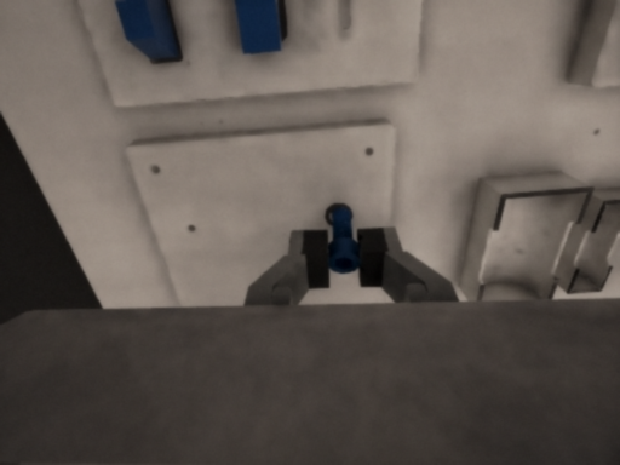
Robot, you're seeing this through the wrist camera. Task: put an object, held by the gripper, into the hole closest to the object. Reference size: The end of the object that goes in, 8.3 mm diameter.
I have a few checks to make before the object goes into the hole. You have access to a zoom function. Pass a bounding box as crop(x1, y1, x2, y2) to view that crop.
crop(270, 150, 400, 280)
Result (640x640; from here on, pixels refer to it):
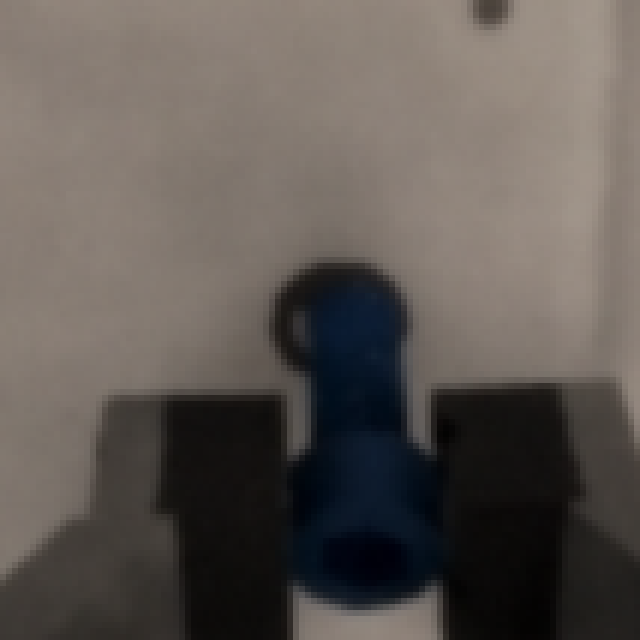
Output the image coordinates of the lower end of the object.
(351, 313)
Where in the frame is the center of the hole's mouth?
(339, 323)
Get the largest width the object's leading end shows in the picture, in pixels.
92
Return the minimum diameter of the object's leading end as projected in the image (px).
68
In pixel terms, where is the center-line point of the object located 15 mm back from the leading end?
(357, 433)
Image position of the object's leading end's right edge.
(397, 306)
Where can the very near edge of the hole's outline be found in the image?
(329, 281)
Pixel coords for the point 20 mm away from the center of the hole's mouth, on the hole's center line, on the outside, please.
(364, 432)
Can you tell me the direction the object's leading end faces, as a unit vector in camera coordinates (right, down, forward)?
[0.03, -0.70, 0.71]
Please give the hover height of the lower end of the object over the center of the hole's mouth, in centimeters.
0.55
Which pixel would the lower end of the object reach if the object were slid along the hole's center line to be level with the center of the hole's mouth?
(345, 287)
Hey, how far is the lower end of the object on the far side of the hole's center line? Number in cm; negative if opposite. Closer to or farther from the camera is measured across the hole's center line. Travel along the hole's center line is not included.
-0.35
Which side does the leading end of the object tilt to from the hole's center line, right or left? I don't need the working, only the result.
Right
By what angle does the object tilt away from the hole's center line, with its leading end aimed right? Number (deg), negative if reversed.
+7
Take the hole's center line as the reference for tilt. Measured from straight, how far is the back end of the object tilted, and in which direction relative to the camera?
13°, away from the camera
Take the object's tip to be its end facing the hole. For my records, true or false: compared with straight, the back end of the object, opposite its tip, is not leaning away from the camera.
False
